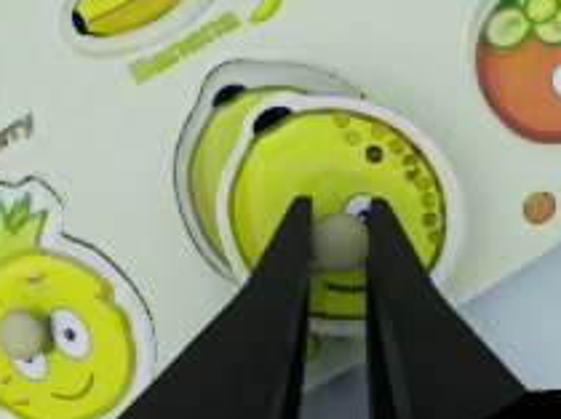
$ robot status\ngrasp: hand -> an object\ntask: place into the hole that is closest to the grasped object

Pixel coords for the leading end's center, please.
x=341, y=219
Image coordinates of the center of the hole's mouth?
x=287, y=182
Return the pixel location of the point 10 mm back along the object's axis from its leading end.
x=341, y=237
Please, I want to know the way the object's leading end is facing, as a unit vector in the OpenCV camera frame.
[0.02, -0.22, 0.98]
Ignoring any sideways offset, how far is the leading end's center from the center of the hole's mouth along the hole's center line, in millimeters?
Hard to tell when looking along the axis: about 6 to 22 mm. A look from the side would settle it.
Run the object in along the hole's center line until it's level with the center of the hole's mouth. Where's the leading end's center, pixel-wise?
x=339, y=215
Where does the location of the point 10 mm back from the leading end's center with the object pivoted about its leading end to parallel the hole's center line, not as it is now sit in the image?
x=342, y=223
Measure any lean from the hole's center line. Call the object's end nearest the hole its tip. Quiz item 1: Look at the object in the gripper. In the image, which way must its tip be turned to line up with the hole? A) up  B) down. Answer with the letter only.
B
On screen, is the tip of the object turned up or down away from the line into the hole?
up
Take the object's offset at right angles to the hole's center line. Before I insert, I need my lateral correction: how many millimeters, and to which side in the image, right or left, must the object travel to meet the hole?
11.2 mm, left
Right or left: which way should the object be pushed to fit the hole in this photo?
It should be pushed to the left.
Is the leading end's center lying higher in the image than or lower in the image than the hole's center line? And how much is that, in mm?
7.3 mm lower
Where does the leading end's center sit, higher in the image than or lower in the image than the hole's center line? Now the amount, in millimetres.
7.3 mm lower
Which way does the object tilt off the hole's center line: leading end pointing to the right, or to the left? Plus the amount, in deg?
2° right
